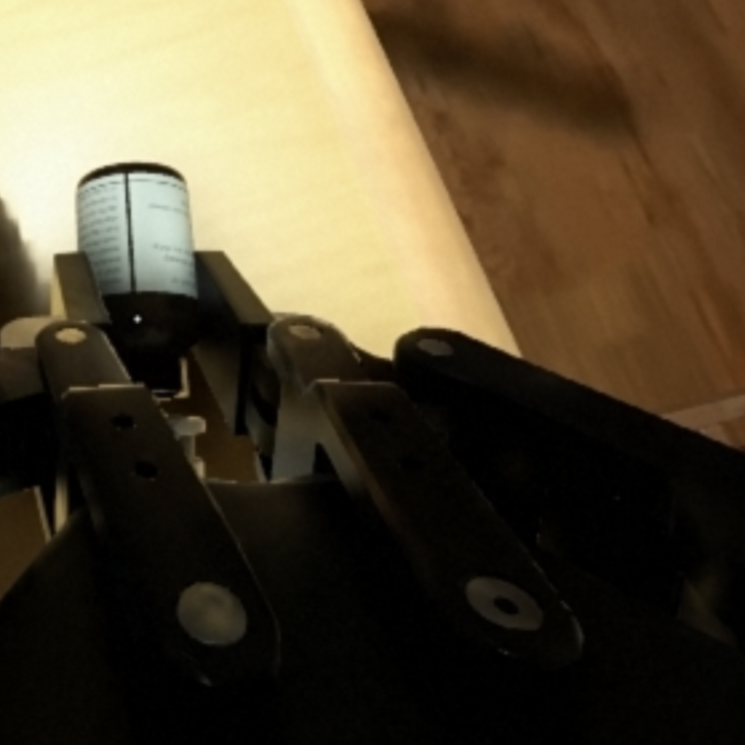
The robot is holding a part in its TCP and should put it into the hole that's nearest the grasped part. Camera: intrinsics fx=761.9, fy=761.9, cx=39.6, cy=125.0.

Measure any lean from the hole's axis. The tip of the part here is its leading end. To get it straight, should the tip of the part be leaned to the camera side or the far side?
Lean it 8° to the far side.
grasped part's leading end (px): (144, 395)
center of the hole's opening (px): (144, 417)
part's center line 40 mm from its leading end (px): (132, 210)
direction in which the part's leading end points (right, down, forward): [0.01, 0.90, -0.44]
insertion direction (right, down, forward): [-0.01, 0.95, -0.31]
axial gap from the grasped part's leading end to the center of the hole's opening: 4.5 mm
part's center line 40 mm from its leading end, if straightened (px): (138, 203)
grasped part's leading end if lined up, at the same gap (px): (144, 395)
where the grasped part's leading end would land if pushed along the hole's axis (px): (145, 419)
